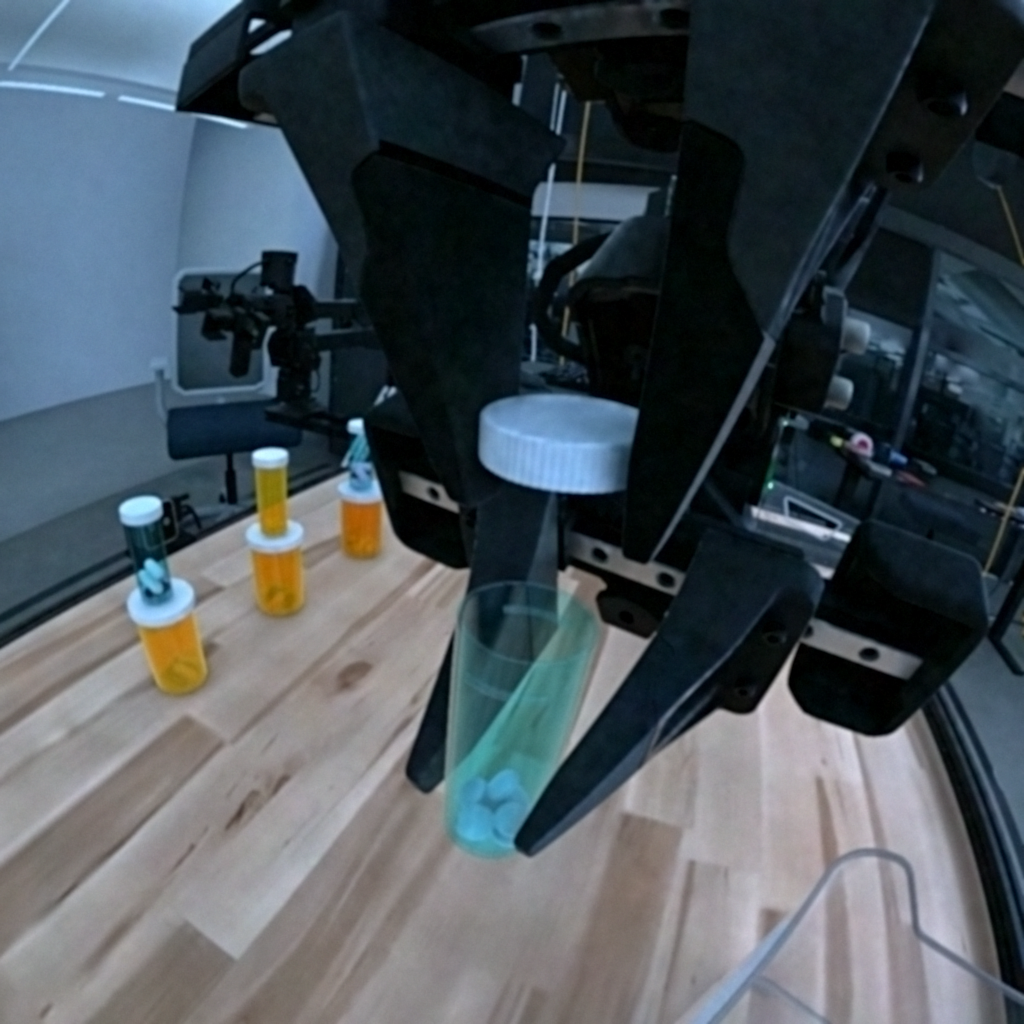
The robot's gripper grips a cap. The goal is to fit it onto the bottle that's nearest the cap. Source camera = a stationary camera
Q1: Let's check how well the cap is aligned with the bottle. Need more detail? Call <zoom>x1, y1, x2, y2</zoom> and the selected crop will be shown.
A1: <zoom>300, 350, 680, 730</zoom>
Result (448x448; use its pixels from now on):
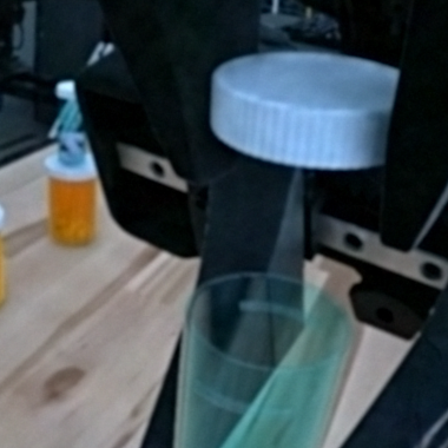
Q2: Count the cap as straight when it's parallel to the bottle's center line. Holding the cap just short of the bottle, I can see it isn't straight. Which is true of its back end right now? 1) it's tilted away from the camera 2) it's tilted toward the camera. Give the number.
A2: 2
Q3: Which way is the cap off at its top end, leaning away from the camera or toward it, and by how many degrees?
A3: Toward the camera, 4°
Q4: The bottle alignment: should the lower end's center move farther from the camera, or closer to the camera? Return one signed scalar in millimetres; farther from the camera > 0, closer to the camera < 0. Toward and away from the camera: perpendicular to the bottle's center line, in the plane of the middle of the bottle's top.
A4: -7
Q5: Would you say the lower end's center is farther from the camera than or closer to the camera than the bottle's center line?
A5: farther
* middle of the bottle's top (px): (270, 315)
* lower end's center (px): (315, 126)
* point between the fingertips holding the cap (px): (293, 210)
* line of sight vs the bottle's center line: 55°
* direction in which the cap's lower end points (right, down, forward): [-0.04, 0.89, 0.45]
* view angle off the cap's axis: 70°
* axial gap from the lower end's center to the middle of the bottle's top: 25 mm
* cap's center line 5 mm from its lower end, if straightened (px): (322, 88)
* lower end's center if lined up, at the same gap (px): (302, 140)
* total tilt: 7°
